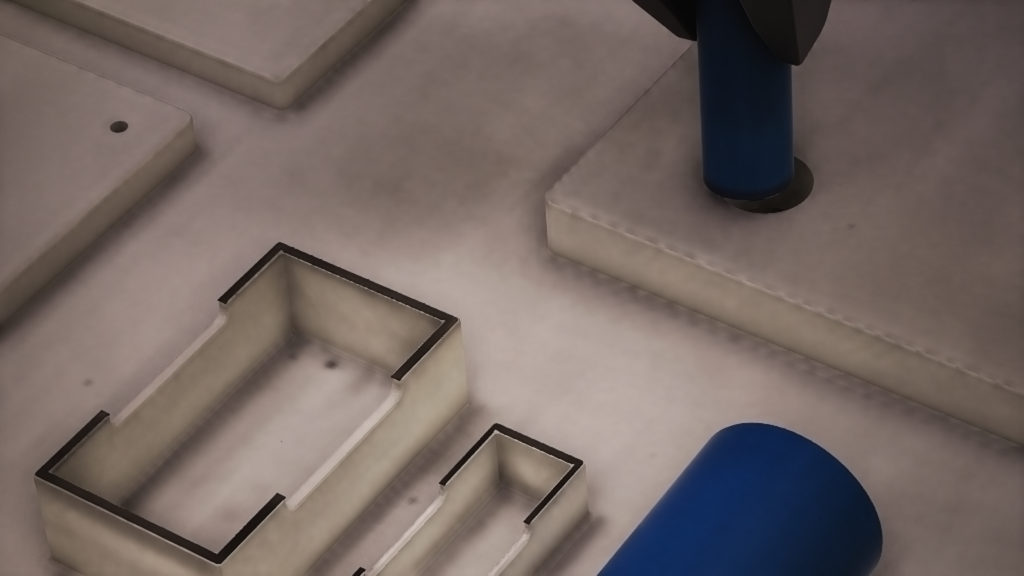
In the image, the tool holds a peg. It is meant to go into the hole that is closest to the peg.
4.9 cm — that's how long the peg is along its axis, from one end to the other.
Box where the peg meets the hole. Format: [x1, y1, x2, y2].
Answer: [620, 0, 910, 290]
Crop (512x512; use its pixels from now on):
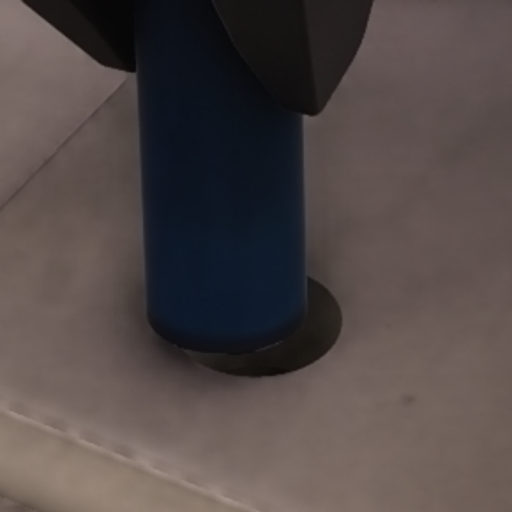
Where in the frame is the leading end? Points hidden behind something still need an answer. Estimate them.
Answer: [227, 314]
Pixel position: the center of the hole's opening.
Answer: [256, 320]
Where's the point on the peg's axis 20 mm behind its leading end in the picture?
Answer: [221, 141]
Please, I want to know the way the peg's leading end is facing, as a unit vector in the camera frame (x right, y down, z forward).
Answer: [0.07, 0.82, 0.56]
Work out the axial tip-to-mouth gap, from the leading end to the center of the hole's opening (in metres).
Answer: 0.0021
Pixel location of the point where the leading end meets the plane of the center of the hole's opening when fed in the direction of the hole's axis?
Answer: [227, 329]
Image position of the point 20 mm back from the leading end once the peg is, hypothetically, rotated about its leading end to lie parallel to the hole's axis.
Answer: [224, 158]
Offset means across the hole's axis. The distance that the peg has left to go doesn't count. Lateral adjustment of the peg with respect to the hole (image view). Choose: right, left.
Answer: Right
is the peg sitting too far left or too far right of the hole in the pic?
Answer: too far left
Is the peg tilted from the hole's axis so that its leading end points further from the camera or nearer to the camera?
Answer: nearer
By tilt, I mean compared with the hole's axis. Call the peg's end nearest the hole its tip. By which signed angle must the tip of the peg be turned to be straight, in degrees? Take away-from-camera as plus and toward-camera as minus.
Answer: +8°
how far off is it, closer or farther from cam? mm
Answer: closer, 1.4 mm
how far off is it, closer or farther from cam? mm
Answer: closer, 1.4 mm
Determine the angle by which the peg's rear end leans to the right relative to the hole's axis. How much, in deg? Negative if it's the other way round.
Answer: -1
